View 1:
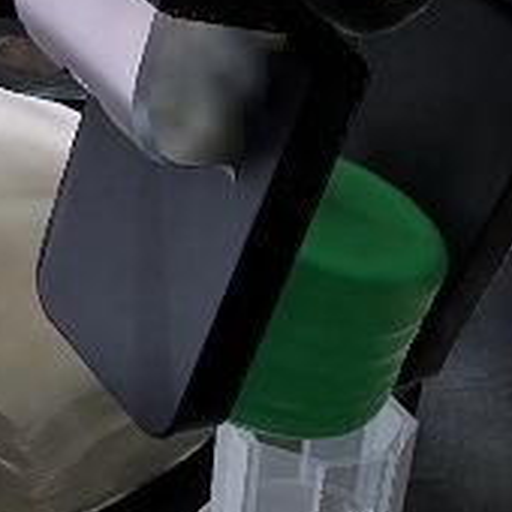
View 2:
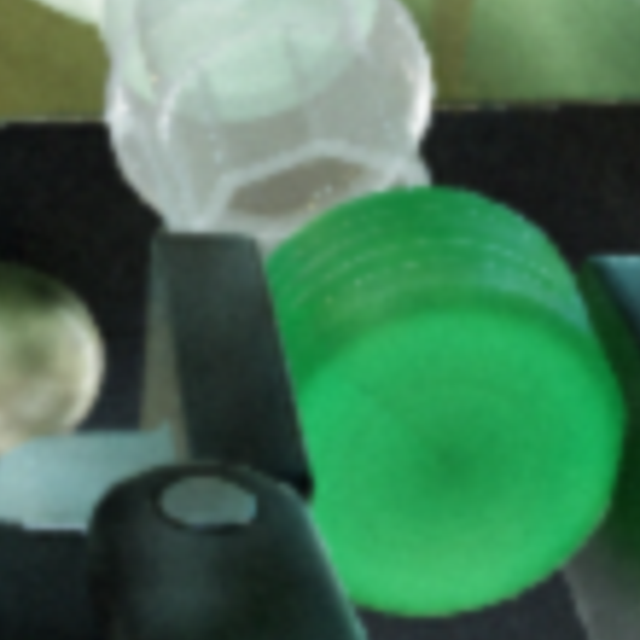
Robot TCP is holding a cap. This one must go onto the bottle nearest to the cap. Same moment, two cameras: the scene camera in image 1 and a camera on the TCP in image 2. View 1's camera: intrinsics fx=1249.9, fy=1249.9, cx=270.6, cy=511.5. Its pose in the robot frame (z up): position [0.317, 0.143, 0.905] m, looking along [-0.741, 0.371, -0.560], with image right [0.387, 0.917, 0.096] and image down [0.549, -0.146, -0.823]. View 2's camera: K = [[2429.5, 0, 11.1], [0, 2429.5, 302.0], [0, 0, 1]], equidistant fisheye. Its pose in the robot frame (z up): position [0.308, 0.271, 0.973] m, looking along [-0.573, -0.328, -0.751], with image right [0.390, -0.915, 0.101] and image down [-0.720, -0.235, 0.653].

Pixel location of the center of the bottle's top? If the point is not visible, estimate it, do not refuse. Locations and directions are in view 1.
[318, 415]

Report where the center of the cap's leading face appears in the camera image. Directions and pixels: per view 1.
[257, 363]

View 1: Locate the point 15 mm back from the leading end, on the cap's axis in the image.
[312, 232]

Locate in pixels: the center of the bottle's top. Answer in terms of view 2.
[316, 249]

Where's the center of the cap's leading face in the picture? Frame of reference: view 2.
[404, 339]

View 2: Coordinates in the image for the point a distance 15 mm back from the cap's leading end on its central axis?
[438, 443]

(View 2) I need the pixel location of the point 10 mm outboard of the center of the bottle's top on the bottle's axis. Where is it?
[344, 342]

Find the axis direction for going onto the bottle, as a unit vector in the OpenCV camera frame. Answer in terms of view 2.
[-0.10, -0.65, 0.75]

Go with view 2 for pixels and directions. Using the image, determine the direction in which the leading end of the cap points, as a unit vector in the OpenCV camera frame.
[-0.01, -0.44, 0.90]

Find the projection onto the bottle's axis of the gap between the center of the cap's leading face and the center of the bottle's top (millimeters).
6 mm

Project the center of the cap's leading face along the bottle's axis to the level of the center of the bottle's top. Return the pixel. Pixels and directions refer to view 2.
[386, 285]

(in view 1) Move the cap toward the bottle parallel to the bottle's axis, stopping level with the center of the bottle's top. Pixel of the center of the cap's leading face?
[252, 416]

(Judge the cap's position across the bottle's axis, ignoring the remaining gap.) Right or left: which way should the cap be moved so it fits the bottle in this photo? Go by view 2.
left

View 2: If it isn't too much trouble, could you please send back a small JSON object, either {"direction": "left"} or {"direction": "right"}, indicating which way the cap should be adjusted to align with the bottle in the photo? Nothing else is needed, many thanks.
{"direction": "left"}

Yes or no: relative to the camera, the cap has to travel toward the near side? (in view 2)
Yes

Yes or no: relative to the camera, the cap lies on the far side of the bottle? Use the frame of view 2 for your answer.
Yes

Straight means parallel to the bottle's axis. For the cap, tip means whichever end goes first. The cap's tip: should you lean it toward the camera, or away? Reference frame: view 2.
toward
